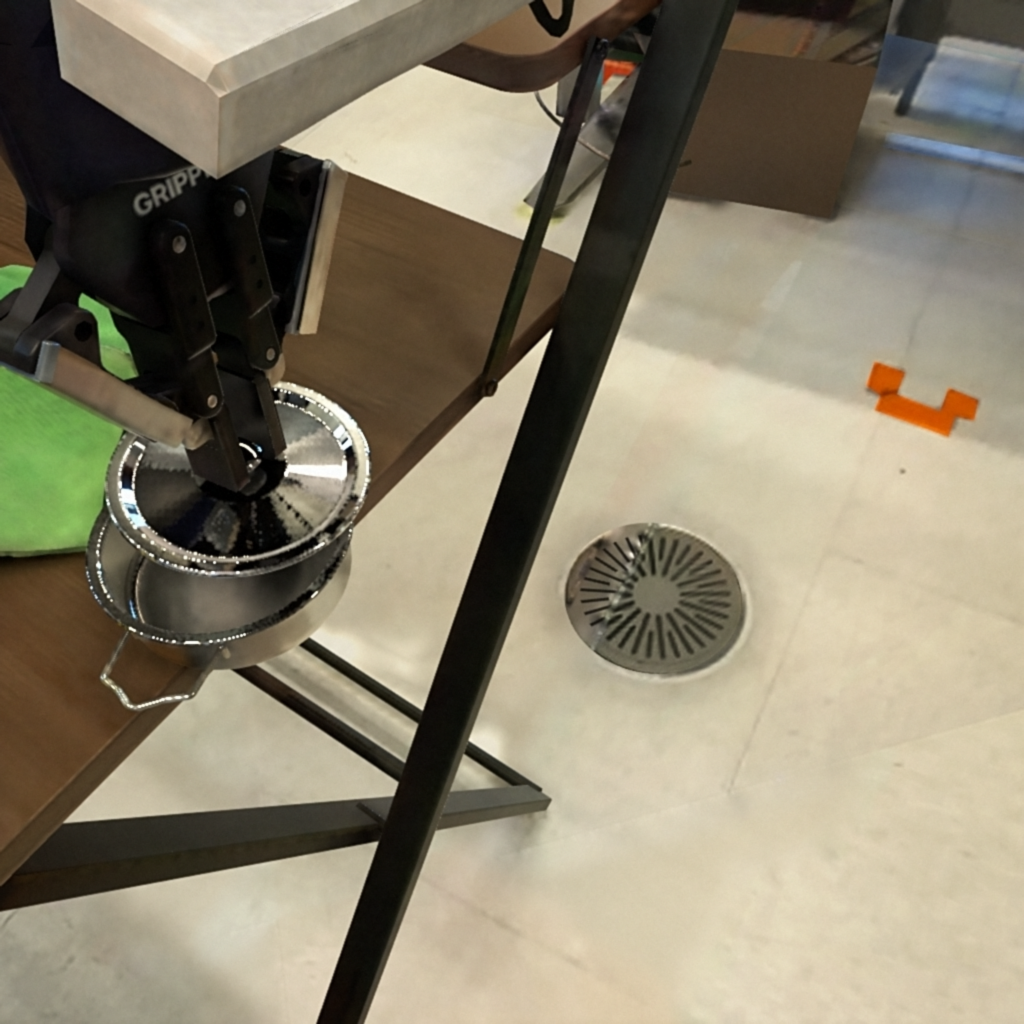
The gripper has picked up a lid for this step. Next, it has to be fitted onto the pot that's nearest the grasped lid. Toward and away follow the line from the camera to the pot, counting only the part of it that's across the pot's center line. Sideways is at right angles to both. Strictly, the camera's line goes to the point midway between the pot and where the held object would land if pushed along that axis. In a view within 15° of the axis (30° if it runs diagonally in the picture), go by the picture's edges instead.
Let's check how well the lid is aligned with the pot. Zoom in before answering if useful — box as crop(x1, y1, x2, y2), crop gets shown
crop(0, 200, 570, 770)
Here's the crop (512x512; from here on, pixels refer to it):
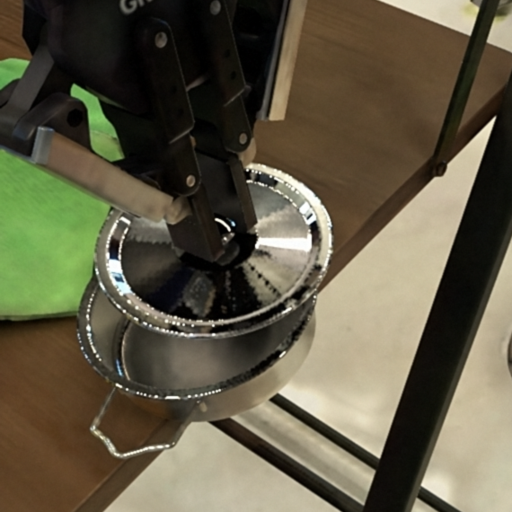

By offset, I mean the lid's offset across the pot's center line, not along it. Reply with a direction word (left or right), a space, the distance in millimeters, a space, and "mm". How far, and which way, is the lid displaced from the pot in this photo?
right 15 mm

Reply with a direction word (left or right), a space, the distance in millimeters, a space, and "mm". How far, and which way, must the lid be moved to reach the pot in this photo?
left 15 mm

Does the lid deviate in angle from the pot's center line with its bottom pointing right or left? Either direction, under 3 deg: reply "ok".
left

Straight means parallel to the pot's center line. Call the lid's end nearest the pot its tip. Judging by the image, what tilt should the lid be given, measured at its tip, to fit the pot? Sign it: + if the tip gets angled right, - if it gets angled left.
6°

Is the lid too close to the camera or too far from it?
Too far

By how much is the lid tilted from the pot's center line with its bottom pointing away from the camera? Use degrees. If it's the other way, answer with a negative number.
3

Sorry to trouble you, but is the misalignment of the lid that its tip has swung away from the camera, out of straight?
Yes

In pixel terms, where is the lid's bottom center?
(217,246)

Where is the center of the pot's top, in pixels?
(198,295)

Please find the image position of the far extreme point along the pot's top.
(167,217)

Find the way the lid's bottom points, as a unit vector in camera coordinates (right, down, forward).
[-0.08, 0.61, 0.78]

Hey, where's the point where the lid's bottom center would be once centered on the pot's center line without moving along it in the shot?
(195,287)

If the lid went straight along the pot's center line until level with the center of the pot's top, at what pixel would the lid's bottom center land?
(220,254)

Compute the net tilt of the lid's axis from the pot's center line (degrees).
6 deg
